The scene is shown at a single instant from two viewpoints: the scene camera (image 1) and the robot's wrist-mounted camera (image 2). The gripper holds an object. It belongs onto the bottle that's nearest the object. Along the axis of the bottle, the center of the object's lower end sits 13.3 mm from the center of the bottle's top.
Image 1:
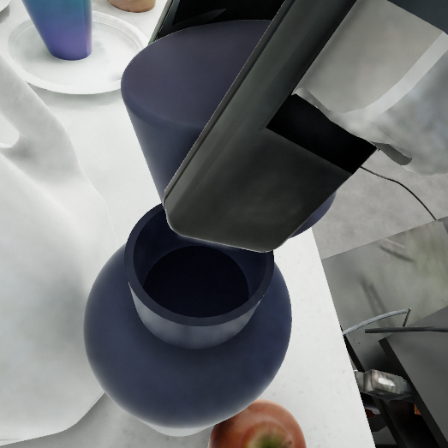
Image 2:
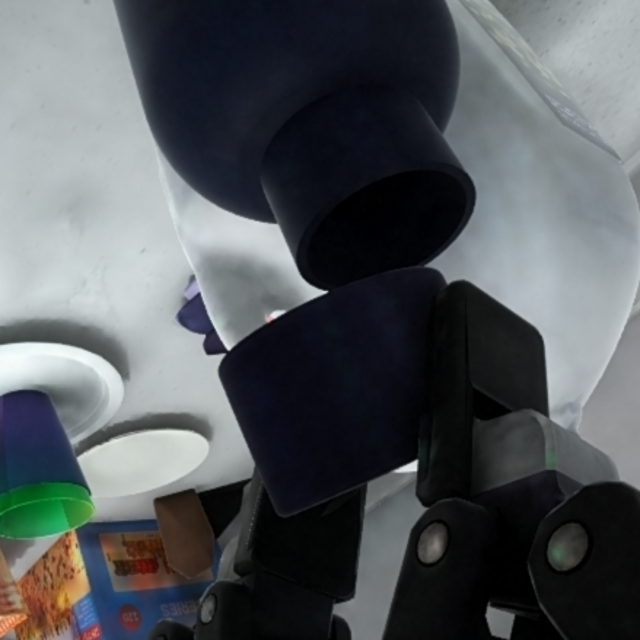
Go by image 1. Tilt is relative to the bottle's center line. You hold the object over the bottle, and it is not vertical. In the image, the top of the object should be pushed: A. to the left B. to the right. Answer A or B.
B

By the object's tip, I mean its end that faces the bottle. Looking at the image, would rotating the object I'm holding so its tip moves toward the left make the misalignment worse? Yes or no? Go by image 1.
No

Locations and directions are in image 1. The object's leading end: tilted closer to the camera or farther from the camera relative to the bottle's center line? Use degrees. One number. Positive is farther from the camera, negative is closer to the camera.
-5

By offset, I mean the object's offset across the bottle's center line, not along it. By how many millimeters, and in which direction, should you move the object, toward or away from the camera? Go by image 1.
15 mm toward the camera

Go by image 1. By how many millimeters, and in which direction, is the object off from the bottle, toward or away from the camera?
15 mm away from the camera

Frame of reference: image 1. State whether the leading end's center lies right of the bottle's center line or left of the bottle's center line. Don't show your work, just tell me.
right

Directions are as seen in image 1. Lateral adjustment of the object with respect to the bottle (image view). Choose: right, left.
Left

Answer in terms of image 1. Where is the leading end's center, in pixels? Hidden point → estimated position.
[248, 178]

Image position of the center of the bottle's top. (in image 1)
[203, 253]

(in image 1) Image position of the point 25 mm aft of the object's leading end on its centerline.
[240, 76]

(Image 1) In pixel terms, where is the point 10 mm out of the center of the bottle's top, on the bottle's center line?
[206, 232]

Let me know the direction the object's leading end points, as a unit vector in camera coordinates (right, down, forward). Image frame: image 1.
[0.03, 0.62, 0.78]

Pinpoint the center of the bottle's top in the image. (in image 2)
[388, 232]

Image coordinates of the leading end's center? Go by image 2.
[329, 323]

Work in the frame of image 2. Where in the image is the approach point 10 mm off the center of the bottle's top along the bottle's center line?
[411, 274]

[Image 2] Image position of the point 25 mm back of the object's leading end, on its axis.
[390, 455]

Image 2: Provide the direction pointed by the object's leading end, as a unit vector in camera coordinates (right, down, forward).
[-0.41, -0.87, 0.27]

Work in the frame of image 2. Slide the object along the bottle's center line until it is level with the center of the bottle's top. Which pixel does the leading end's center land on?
[303, 265]

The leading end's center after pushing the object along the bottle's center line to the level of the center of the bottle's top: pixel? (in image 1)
[240, 210]
